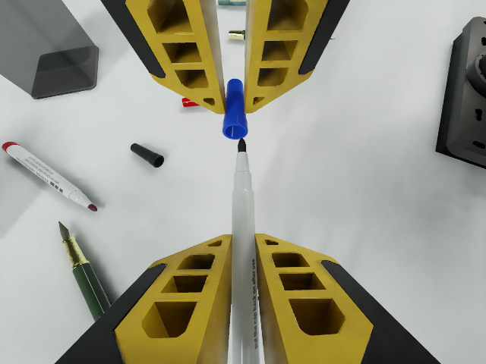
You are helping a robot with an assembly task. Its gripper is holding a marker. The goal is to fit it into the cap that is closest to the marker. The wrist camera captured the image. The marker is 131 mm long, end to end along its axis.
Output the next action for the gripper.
Tilt the marker's rear end 12° towards the camera, pivoting on its leading end. Shift the marker 3.5 mm left. Then slide it straight in.
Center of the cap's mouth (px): (235, 132)
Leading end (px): (241, 138)
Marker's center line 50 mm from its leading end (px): (243, 234)
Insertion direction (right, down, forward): [-0.02, -0.92, 0.38]
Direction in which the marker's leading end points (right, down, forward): [-0.02, -0.98, 0.19]
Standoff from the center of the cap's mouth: 2.8 mm
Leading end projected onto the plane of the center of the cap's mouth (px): (241, 133)
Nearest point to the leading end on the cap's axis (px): (235, 136)
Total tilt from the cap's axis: 12°
